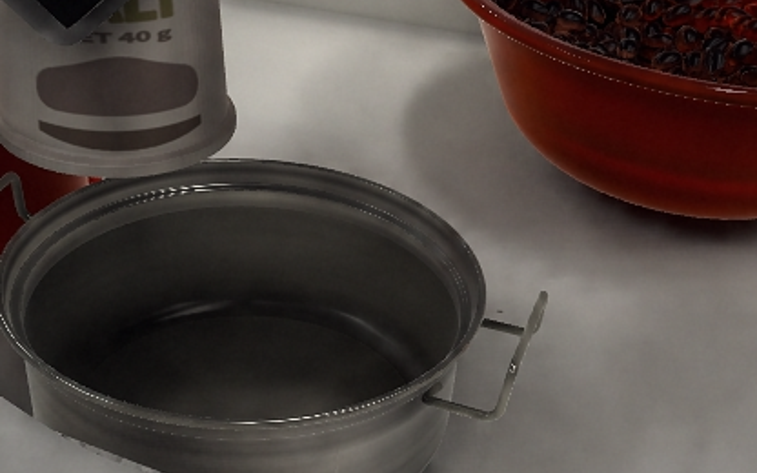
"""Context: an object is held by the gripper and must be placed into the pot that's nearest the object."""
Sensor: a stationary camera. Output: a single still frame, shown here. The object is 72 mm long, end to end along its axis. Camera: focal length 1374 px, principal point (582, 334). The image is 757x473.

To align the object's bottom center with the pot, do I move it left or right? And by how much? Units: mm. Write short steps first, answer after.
Bottom at (117, 122), pot at (249, 273)
Gap along the axis ≈ 28.0 mm
Pushed straight in, it lands at (124, 242)
Its miss has a component of 123.7 px left
Scale that way ≈ 4.98 px/mm
Offset = 123.7 / 4.98 = 24.8 mm
Final answer: right, 24.8 mm

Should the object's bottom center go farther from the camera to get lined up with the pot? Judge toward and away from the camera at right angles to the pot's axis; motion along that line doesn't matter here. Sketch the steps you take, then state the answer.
Bottom at (117, 122), pot at (249, 273)
Gap along the axis ≈ 28.0 mm
Pushed straight in, it lands at (124, 242)
Its miss has a component of 32.3 px farther from the camera
Scale that way ≈ 2.58 px/mm
Offset = 32.3 / 2.58 = 12.5 mm
Final answer: no

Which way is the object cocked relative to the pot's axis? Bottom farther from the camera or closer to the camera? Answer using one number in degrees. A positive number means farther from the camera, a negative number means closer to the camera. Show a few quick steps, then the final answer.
Bottom at (117, 122)
20 mm back along its center line: (110, 27)
If it were straight, that would be at (112, 27)
The difference has a component of 0.0 px farther from the camera
At about 2.16 px/mm, that's 0.0 / 2.16 = 0.0 mm
Its back end leans asin(0.0 / 20) = 0° that way
Final answer: 0

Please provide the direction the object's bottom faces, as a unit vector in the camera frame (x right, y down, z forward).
[-0.13, 0.81, 0.57]

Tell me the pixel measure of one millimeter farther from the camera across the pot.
2.6

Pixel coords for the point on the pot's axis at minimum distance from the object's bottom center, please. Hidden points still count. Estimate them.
(249, 153)
